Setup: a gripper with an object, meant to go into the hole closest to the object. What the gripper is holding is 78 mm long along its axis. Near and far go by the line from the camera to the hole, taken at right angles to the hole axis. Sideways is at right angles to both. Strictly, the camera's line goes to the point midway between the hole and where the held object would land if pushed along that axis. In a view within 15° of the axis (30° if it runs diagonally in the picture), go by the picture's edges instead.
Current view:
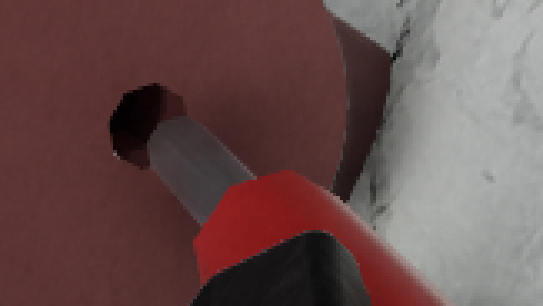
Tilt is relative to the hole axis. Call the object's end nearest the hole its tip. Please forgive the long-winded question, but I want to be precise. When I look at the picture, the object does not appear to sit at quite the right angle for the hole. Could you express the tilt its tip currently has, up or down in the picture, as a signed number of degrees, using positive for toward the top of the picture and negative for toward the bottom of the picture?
+7°
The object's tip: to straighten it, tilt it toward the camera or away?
Toward, by 2°.
